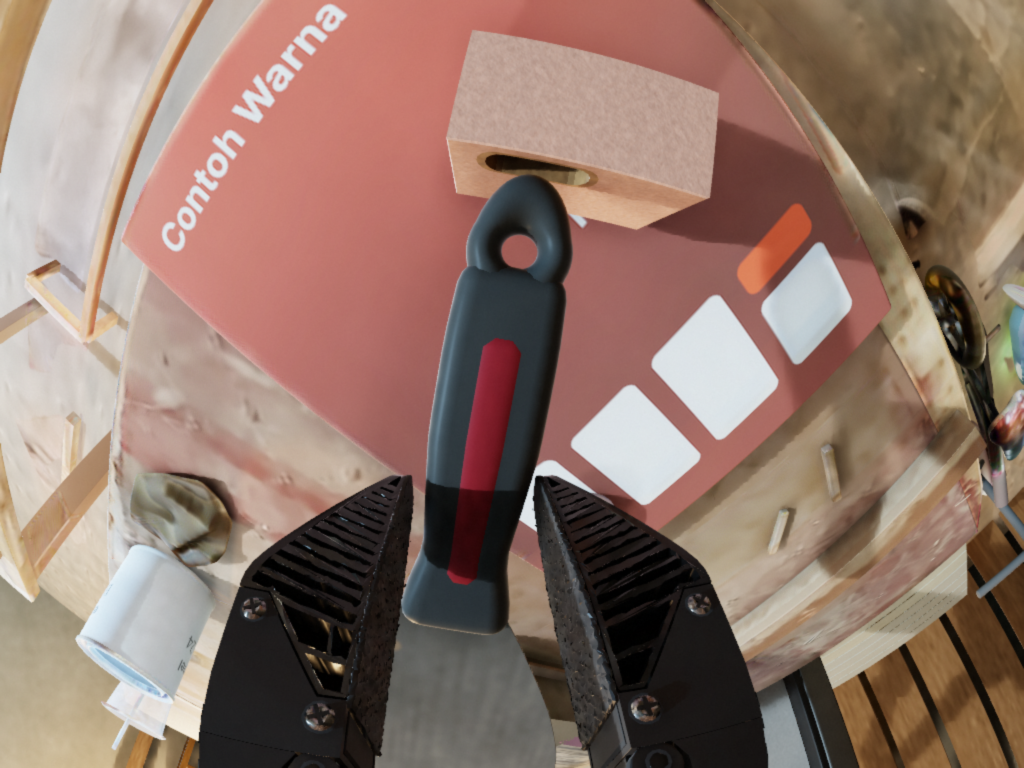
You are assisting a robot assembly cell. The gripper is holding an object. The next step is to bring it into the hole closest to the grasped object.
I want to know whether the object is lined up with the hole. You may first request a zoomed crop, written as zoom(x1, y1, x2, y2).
zoom(280, 80, 780, 580)
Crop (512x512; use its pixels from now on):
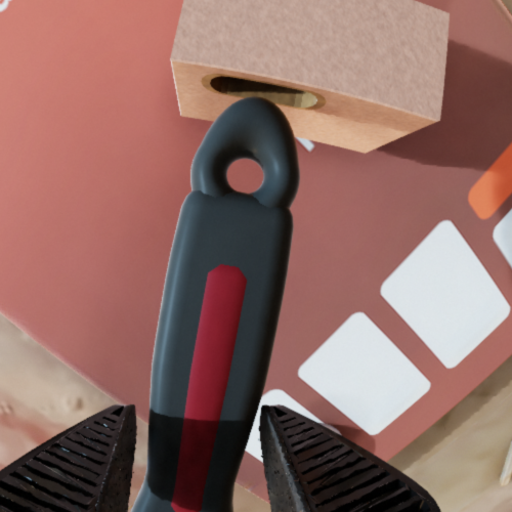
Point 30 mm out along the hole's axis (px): [243, 204]
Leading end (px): [260, 98]
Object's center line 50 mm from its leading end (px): [224, 292]
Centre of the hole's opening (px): [263, 92]
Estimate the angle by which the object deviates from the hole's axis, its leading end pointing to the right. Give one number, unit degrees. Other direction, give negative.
0.4
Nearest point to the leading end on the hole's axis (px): [262, 100]
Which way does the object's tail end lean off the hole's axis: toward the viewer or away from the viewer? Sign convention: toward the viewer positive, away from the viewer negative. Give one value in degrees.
2.5
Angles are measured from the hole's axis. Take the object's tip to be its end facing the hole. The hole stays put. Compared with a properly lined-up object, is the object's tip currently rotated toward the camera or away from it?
The tip is rotated 2.5° away from the camera.
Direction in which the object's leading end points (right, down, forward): [0.18, -0.98, -0.11]
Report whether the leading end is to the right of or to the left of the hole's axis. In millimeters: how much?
Left, 0.6 mm
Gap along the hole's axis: 2.3 mm
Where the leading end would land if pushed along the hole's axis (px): [261, 89]
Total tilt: 2.5 degrees
